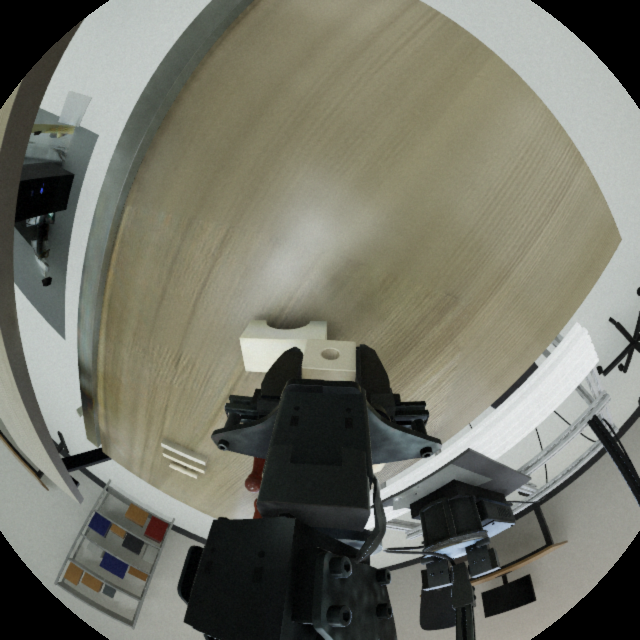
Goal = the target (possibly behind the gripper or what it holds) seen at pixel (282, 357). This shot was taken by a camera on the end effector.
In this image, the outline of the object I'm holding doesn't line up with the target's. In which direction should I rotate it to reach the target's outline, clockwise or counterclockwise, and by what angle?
Counterclockwise, 3°.
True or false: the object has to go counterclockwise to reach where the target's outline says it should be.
True.
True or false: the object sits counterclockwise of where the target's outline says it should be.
False.
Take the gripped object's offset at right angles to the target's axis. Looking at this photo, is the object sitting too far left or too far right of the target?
It's sitting too far right.
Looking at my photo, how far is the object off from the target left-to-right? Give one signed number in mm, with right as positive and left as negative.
+31 mm
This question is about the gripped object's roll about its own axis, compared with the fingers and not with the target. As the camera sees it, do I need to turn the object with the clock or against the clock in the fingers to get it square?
against
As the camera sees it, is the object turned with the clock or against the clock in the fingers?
with
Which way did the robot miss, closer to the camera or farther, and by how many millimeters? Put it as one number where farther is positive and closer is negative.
-16 mm
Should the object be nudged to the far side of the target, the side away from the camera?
Yes
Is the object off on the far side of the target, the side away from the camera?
No
